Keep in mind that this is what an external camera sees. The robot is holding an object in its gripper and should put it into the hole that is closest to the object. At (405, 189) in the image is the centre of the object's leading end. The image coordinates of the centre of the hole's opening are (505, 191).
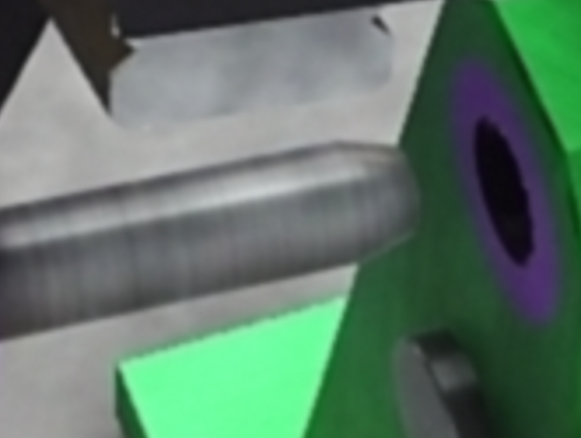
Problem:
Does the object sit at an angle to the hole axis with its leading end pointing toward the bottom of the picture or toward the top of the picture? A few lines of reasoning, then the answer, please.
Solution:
Leading end at (405, 189)
20 mm back along its center line: (102, 253)
If it were straight, that would be at (105, 280)
The difference has a component of 26.7 px toward the top of the picture
At about 16.3 px/mm, that's 26.7 / 16.3 = 1.6 mm
Its tail end leans asin(1.6 / 20) = 5° that way, so its leading end points toward the bottom of the picture
Final answer: down
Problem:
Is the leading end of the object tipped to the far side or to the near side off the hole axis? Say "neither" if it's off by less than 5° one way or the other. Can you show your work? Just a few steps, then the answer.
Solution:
If it were straight, the object would be seen about 75° from end-on
It's seen about 72° from end-on
Its tail end leans 75 - 72 = 3° to the near side, so its leading end points to the far side
Final answer: neither
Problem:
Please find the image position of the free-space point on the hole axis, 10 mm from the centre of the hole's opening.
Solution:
(362, 235)
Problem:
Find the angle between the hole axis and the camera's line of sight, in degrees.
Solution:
74°
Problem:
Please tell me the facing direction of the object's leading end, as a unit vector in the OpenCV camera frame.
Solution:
[0.89, -0.23, 0.39]
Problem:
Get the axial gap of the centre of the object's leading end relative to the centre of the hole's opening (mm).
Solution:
6.9 mm
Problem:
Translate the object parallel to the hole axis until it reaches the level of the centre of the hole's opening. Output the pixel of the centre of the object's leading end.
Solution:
(504, 159)
